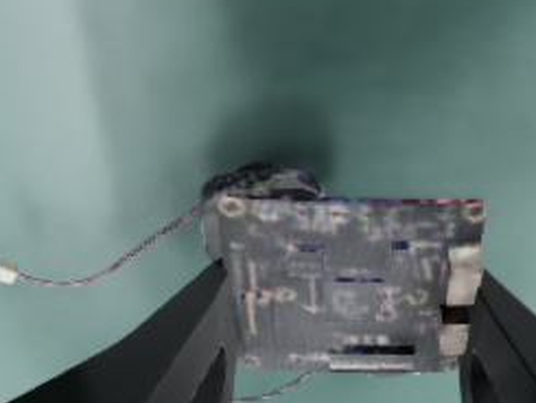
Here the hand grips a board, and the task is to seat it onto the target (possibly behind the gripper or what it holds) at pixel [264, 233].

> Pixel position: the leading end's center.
(349, 289)
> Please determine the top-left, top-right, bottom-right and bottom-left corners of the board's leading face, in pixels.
(218, 189), (485, 195), (455, 363), (238, 358)
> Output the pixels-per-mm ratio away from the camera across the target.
3.5
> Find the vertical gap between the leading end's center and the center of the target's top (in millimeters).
28
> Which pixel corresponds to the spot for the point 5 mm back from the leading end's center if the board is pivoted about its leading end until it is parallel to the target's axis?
(355, 314)
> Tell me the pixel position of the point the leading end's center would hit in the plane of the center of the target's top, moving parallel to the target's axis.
(319, 176)
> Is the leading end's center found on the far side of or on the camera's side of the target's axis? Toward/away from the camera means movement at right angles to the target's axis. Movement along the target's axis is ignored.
camera's side
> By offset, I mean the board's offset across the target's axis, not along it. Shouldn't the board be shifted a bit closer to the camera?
No
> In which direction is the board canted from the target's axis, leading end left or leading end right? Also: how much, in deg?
11 degrees right
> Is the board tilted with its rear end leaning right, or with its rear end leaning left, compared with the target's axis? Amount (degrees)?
11 degrees left
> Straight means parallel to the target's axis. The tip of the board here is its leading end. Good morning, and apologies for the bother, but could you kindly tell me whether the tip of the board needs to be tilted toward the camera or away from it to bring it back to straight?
Toward
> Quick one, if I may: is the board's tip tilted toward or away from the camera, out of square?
Away
